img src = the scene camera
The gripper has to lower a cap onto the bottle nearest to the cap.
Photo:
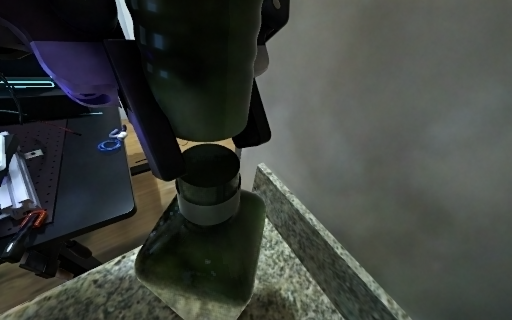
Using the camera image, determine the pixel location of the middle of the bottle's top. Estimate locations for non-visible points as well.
(209,162)
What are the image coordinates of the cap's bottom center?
(204,115)
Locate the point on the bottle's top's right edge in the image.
(240,161)
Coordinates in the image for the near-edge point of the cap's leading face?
(205,142)
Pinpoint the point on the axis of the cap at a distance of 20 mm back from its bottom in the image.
(201,51)
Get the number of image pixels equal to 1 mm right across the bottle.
2.4
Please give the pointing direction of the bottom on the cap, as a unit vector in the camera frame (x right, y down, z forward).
[-0.16, 0.71, 0.68]
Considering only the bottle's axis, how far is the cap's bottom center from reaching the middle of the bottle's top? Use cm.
2.22 cm
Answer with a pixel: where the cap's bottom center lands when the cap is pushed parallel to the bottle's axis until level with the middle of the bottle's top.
(206,160)
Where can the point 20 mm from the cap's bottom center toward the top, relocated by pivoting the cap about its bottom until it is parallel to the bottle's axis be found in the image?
(201,51)
